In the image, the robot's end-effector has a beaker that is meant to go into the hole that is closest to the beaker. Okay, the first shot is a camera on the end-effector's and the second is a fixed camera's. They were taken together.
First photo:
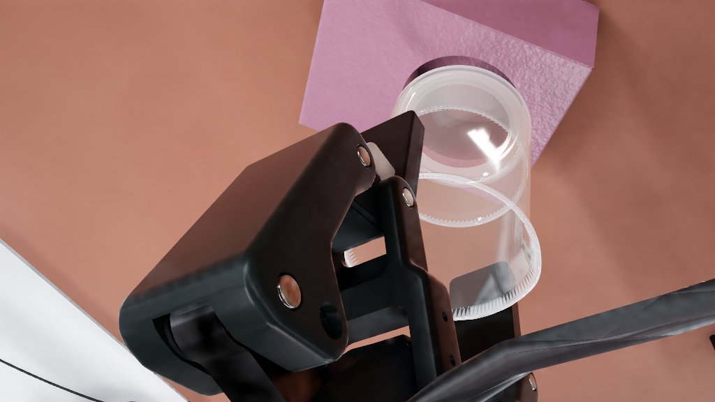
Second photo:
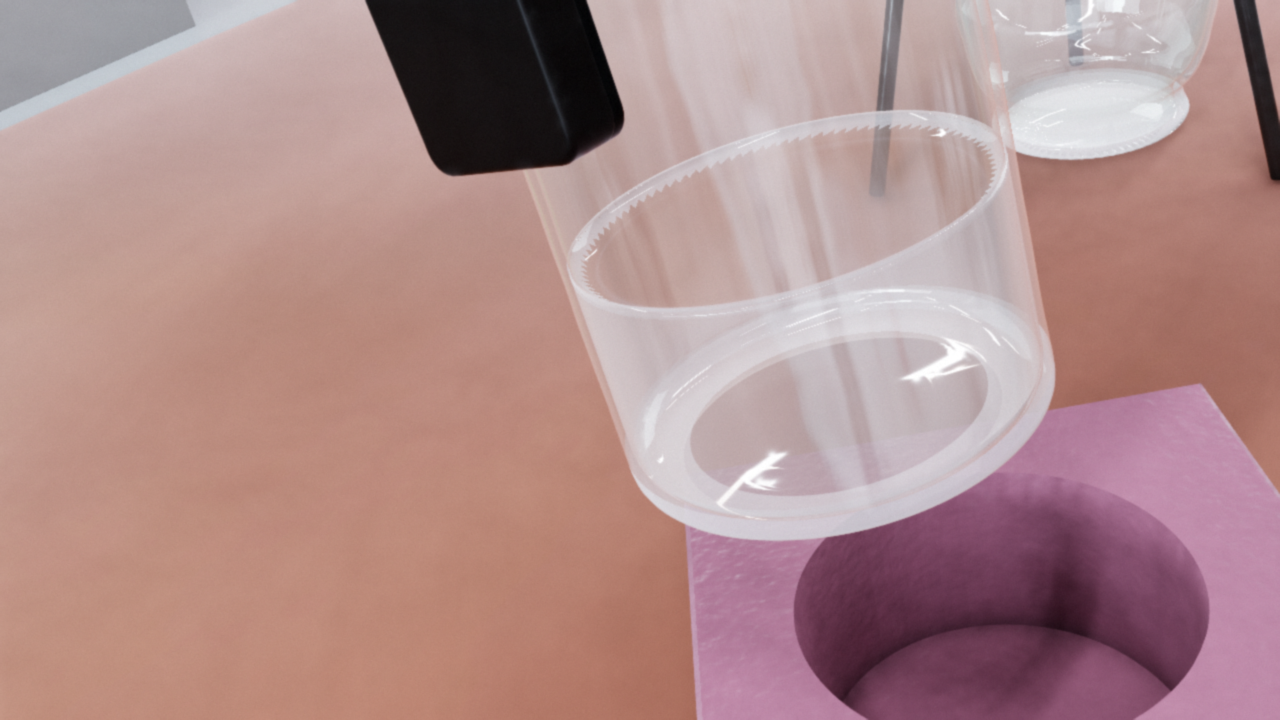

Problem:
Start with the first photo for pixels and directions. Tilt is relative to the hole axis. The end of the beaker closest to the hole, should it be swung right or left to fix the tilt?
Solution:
It should be swung right.

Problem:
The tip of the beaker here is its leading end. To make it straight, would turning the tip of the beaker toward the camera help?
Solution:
Yes

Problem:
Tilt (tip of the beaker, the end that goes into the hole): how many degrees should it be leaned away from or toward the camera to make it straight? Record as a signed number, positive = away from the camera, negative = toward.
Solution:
-5°

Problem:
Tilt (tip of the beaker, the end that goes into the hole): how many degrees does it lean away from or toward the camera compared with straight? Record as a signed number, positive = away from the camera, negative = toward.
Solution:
5°

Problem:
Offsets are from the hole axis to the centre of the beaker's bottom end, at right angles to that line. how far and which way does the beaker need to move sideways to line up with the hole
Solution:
2.0 mm left

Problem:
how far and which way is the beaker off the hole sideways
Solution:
2.0 mm right

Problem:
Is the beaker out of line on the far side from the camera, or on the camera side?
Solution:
On the camera side, 16.3 mm.

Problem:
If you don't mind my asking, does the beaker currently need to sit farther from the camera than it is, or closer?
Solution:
farther

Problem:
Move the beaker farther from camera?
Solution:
Yes
